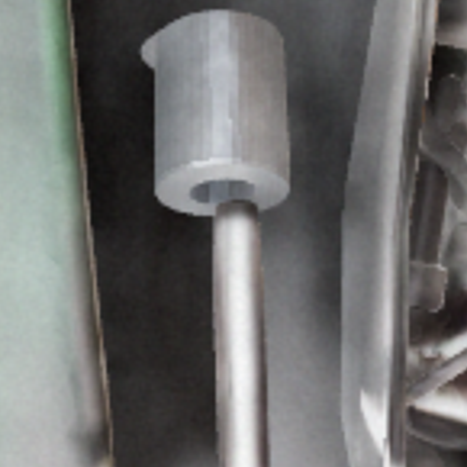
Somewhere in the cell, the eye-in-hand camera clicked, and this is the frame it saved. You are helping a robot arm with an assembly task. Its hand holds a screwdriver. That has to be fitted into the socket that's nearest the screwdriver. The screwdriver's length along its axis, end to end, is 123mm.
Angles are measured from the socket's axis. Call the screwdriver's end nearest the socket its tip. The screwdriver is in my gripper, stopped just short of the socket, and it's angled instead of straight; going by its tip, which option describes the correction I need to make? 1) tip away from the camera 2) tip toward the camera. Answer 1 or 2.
1
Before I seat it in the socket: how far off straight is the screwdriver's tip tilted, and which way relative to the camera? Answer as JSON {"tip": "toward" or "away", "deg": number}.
{"tip": "toward", "deg": 7.6}
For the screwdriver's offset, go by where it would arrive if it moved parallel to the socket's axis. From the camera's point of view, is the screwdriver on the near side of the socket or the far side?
The far side.
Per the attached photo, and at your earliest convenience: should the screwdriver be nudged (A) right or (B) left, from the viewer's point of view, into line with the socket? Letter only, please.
B
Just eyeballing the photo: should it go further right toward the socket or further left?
It should go further left.
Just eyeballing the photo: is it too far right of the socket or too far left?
It's too far right.
